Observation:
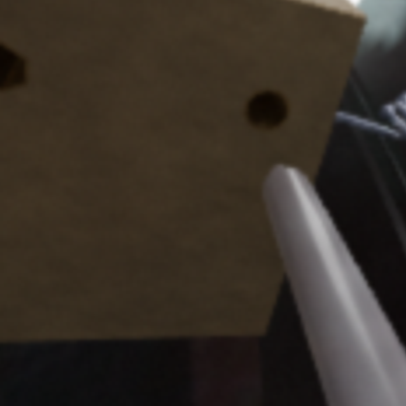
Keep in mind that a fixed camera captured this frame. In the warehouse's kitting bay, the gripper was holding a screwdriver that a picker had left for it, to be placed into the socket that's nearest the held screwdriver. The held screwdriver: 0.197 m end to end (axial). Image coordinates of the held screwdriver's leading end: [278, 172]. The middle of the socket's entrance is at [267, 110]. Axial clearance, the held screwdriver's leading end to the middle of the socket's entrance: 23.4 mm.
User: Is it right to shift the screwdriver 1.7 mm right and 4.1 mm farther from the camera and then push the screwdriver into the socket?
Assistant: Not yet. Tilt the screwdriver's tail end 13 deg farther from the camera, pivoting on its leading end. Then make that move, and guide it straight in.
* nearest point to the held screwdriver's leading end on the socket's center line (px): [302, 193]
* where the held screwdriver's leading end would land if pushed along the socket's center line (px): [247, 91]
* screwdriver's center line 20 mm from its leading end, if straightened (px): [323, 291]
